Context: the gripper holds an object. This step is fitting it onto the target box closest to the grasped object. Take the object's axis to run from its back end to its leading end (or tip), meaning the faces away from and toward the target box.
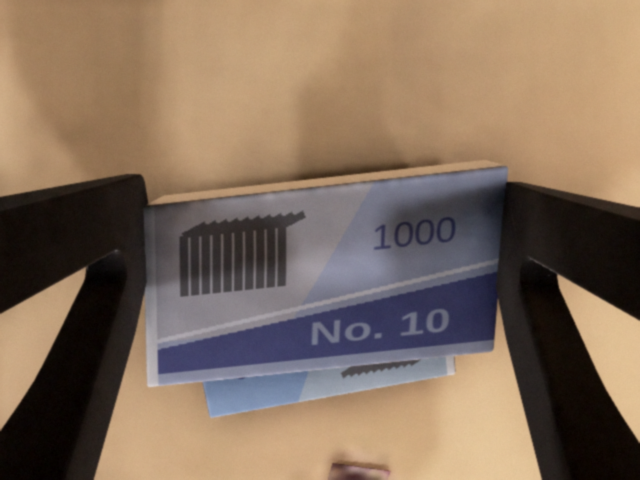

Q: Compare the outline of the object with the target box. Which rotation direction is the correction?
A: Counterclockwise

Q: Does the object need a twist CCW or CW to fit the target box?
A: It needs a 4° twist CCW.

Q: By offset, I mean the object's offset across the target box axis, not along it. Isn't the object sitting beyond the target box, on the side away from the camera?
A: No

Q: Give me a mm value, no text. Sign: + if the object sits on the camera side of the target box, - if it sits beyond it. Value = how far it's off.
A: 14.3

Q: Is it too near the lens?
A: Yes
